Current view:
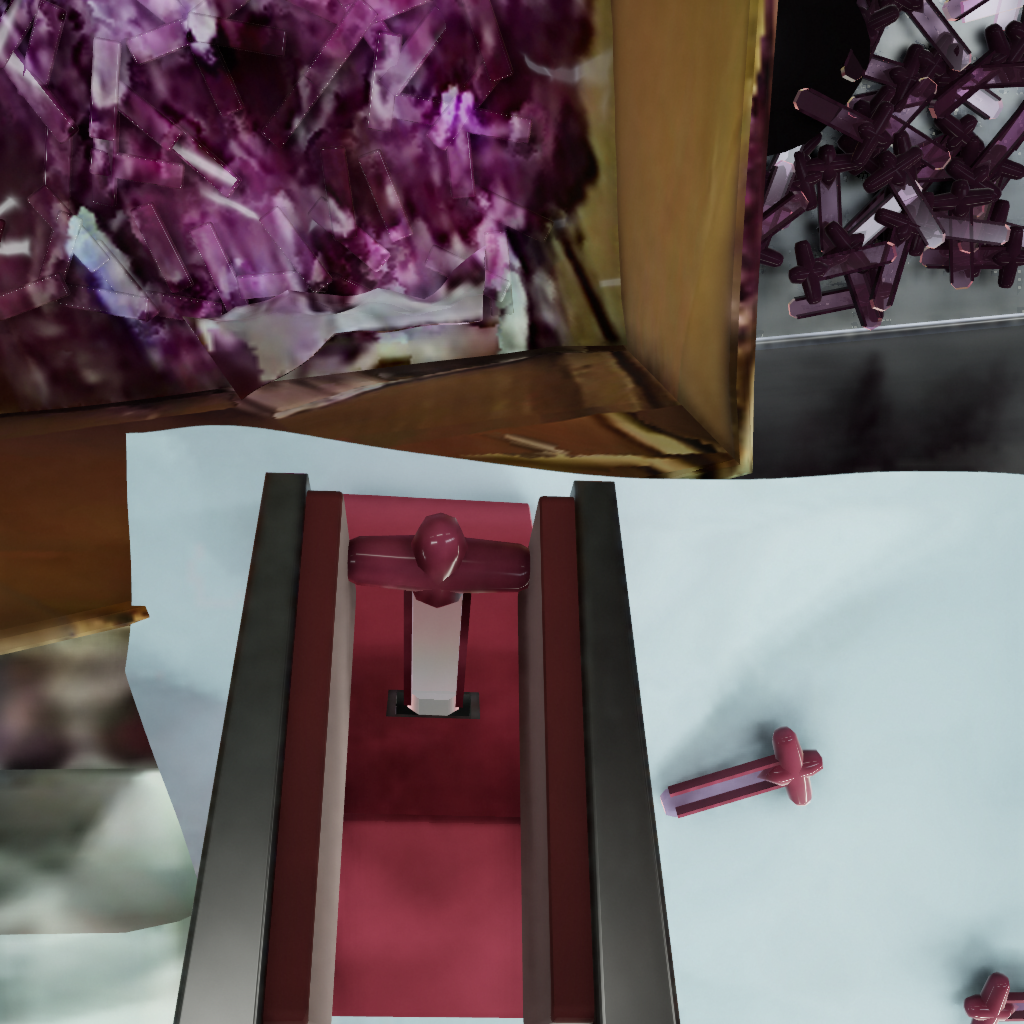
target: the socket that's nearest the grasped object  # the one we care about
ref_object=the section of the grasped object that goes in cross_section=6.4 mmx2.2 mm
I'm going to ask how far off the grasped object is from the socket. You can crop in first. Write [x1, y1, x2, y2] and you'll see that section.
[250, 350, 700, 800]
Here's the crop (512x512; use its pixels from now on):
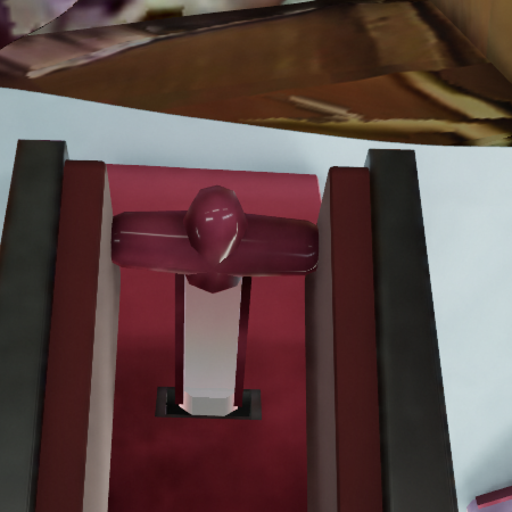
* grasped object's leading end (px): [208, 406]
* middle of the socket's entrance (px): [208, 402]
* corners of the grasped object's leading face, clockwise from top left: [180, 396], [237, 398], [237, 416], [179, 414]
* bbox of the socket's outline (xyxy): [164, 389, 251, 416]
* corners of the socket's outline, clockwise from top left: [167, 389], [251, 392], [251, 416], [164, 414]
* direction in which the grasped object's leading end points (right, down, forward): [-0.07, 0.66, 0.75]
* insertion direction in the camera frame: [-0.07, 0.91, 0.41]
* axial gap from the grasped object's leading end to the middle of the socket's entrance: 1.7 mm
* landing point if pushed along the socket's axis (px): [207, 421]
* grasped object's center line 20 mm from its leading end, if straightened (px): [217, 222]

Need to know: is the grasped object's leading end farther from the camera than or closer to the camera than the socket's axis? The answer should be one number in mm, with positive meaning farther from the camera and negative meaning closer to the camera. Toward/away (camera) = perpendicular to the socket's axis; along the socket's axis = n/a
-3.2

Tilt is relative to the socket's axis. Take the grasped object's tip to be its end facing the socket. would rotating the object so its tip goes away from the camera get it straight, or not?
no

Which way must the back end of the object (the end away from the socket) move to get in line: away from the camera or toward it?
Away from the camera
